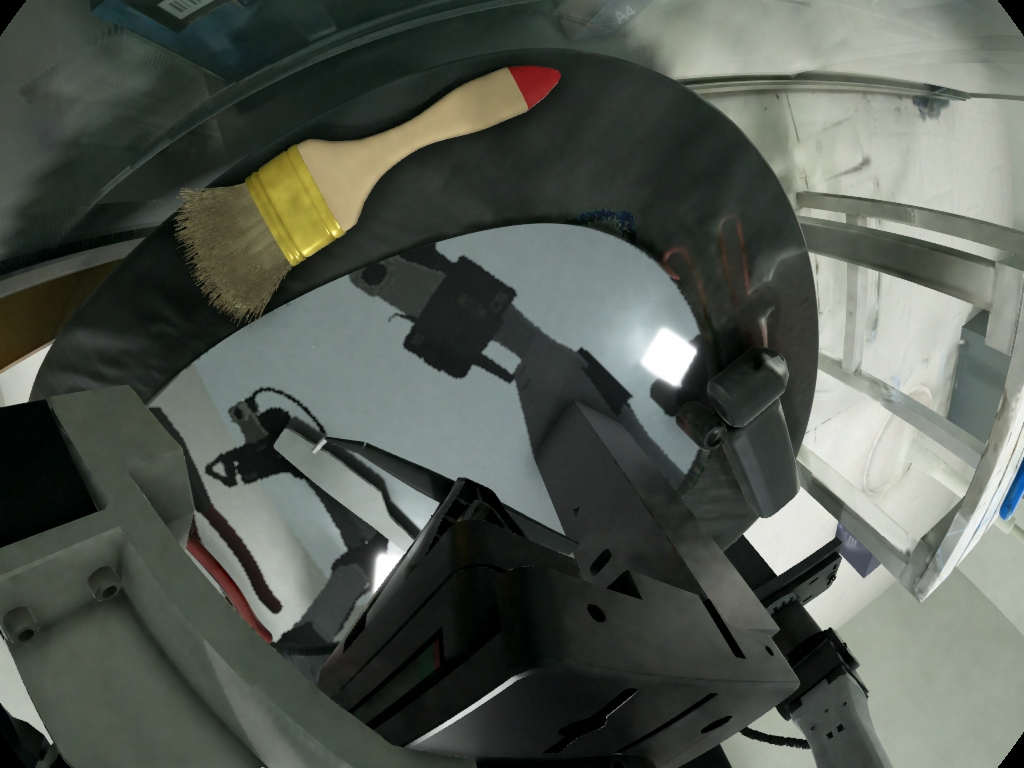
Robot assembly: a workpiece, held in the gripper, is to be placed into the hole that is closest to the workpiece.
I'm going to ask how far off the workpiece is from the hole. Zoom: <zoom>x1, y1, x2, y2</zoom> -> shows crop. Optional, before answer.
<zoom>480, 510, 620, 650</zoom>
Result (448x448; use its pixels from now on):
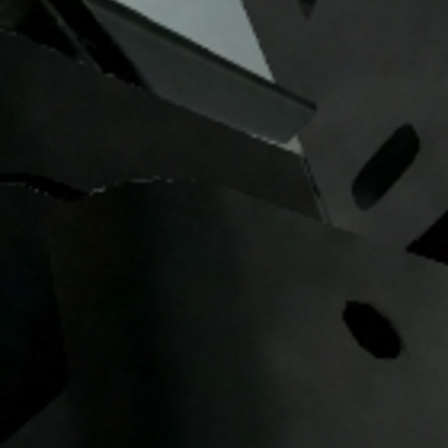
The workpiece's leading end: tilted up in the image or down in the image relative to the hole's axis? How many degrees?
Down, 5 degrees
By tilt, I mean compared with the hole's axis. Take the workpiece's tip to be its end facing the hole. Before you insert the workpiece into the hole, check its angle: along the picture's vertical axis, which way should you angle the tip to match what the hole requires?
Up
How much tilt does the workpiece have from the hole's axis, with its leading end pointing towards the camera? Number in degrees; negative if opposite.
-1
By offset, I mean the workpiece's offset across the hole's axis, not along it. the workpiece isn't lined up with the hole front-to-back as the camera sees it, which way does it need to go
forward, toward the camera
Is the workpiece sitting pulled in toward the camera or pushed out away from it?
Pushed out away from the camera, 3.3 mm.
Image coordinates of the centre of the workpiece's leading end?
(298,124)
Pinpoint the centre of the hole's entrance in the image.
(385,167)
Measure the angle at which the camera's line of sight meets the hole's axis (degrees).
50 degrees
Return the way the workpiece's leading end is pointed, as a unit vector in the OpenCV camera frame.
[0.80, 0.50, 0.33]
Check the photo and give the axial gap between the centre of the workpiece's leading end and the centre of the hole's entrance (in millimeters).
12.6 mm
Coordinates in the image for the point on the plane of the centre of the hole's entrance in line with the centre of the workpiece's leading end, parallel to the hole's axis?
(374,145)
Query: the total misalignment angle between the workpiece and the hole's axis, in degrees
5 degrees
